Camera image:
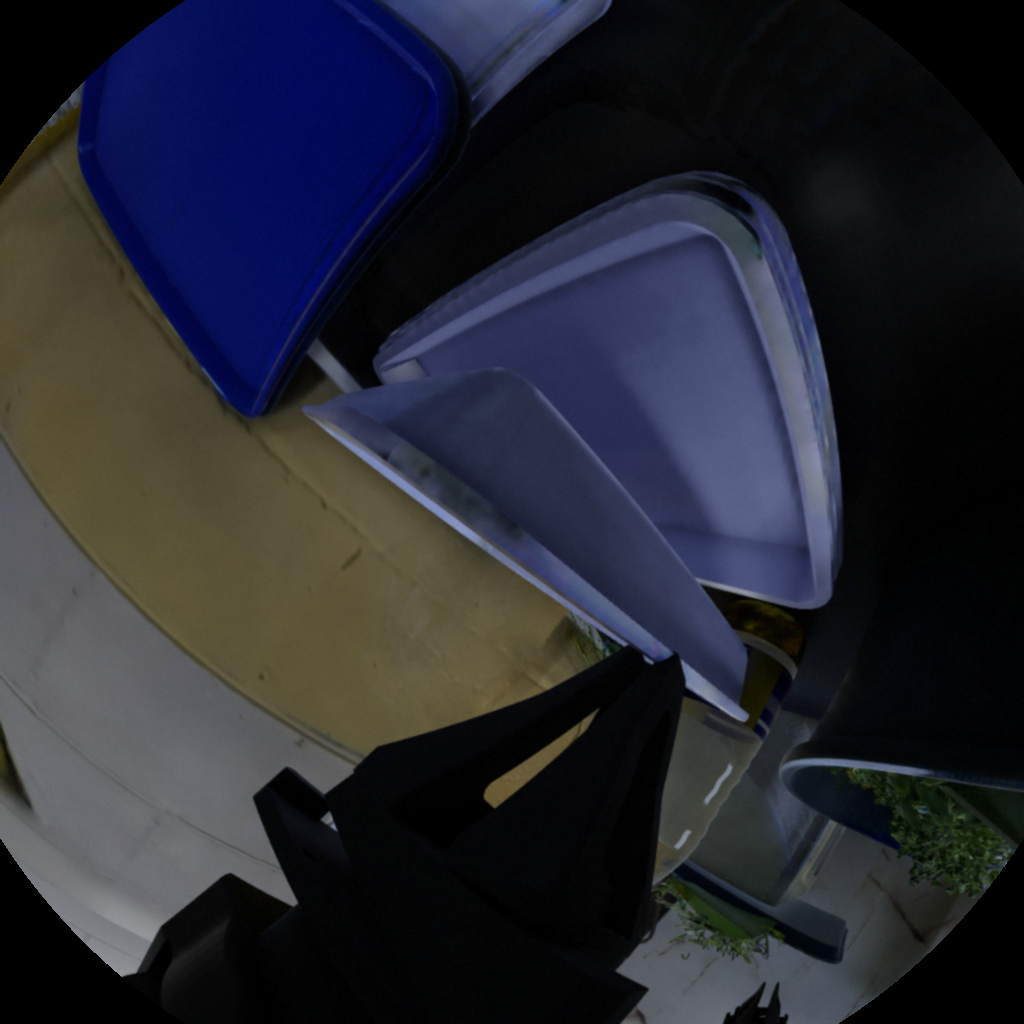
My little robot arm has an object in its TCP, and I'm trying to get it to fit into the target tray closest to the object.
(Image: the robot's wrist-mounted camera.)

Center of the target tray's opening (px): (562, 458)
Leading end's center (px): (501, 492)
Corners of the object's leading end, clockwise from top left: (342, 392), (516, 360), (751, 653), (498, 519)
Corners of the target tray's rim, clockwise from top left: (379, 368), (715, 209), (817, 607), (516, 531)
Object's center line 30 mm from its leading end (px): (470, 534)
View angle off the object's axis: 82°
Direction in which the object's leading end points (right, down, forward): [0.58, -0.81, 0.12]
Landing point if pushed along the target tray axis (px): (542, 444)
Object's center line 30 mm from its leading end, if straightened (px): (468, 531)
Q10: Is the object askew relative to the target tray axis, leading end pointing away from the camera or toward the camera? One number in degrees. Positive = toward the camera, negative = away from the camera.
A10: 12
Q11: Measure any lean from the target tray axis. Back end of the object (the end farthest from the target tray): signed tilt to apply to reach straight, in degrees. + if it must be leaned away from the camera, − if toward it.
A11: -12°
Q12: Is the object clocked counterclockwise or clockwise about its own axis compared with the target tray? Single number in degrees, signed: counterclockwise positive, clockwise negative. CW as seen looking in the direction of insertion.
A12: -1
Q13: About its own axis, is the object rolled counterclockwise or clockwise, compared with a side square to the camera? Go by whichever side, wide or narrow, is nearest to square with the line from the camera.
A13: Clockwise
